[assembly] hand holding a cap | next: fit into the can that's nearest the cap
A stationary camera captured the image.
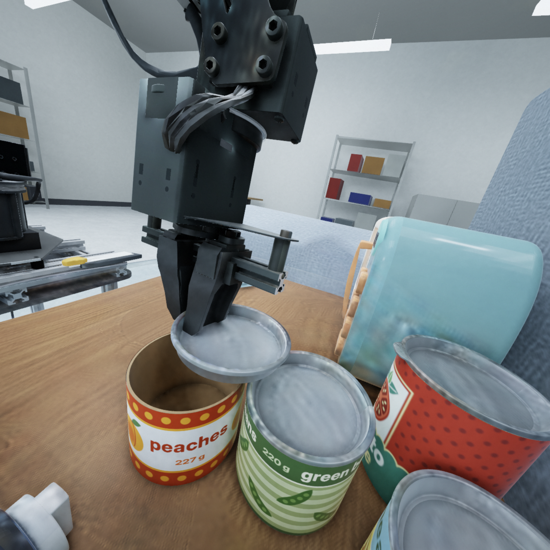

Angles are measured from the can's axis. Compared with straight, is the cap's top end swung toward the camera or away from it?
The top end is swung away from the camera.

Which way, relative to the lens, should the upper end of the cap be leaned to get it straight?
Toward the lens

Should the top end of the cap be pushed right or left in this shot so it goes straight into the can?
Left.

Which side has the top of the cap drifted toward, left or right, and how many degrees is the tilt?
Right, 4°

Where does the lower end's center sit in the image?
(232, 343)

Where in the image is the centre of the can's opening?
(193, 361)

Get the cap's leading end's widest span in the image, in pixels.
107 px

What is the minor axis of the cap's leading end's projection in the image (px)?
66 px

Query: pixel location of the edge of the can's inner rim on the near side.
(182, 412)

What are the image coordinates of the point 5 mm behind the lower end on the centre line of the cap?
(233, 336)

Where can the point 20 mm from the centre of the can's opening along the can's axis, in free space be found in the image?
(194, 333)

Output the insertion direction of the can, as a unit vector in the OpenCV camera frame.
[-0.18, 0.93, 0.34]

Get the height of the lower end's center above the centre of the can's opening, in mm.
15 mm

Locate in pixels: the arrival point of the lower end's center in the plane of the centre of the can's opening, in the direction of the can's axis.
(229, 363)
